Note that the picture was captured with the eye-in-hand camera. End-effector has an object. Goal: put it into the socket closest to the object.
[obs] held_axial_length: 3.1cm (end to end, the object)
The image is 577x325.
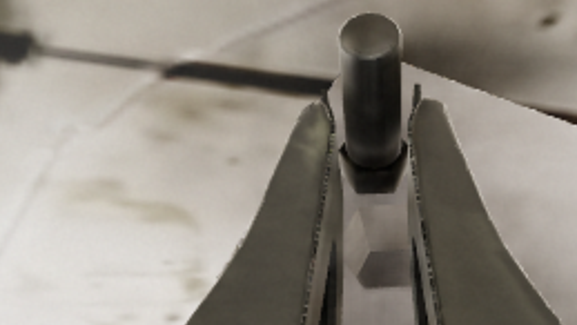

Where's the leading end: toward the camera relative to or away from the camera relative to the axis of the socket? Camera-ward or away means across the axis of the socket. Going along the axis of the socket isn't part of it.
away
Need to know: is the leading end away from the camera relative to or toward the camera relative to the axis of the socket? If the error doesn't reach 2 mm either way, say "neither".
away
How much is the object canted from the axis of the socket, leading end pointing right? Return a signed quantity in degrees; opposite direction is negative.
-6.0
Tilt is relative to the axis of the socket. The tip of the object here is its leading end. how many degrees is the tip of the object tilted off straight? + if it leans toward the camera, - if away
+6.1°
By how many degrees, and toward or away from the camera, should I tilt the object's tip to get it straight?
6.1 degrees, away from the camera.
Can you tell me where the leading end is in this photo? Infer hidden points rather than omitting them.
(374,171)
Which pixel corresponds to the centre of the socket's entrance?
(387,245)
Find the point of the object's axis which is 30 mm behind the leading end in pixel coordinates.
(369,40)
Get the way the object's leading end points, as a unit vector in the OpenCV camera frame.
[0.04, 0.59, 0.81]
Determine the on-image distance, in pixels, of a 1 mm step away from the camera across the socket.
5.5
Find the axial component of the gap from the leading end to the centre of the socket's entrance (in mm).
15 mm
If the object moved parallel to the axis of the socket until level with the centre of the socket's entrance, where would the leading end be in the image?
(383,212)
